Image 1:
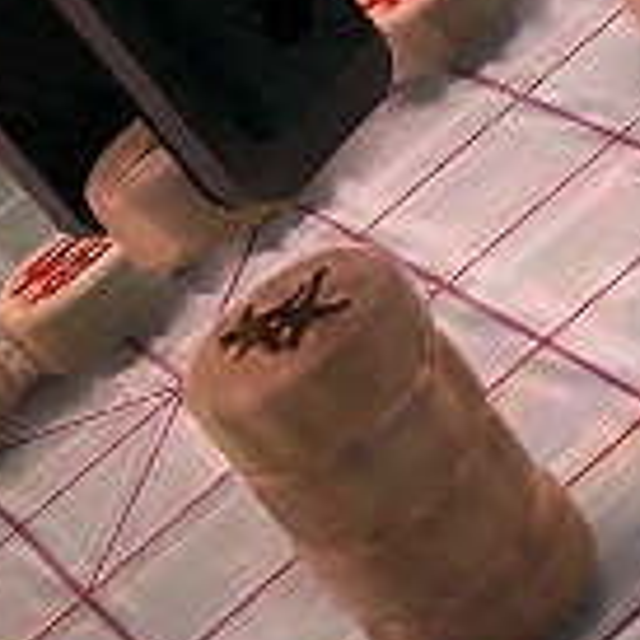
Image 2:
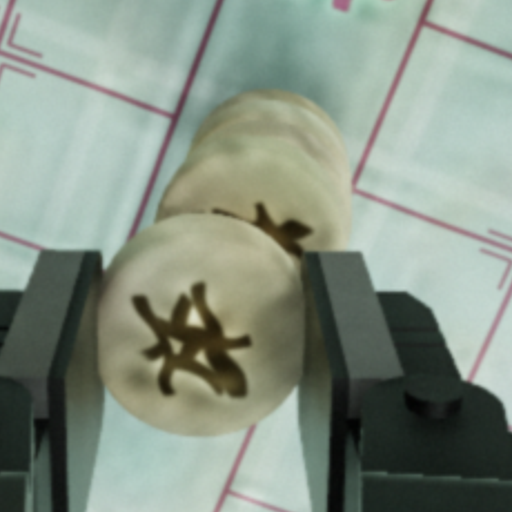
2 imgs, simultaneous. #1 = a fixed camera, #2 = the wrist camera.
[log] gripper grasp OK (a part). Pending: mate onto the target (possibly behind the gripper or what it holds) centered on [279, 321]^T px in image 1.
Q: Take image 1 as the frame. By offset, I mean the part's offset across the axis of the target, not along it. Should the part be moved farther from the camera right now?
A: Yes
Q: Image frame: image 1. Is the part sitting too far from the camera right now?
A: No
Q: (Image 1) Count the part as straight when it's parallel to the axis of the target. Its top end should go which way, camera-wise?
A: Toward the camera.
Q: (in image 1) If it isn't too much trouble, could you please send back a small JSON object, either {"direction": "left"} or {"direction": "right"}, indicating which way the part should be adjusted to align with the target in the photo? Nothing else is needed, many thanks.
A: {"direction": "left"}
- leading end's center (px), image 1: (245, 192)
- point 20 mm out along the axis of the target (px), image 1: (162, 169)
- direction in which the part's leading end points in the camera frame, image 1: [0.60, 0.75, 0.28]
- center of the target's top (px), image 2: (247, 245)
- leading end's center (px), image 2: (201, 308)
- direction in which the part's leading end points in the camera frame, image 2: [-0.04, -0.30, 0.95]
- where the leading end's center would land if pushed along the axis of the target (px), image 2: (212, 268)
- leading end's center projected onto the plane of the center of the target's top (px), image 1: (326, 298)
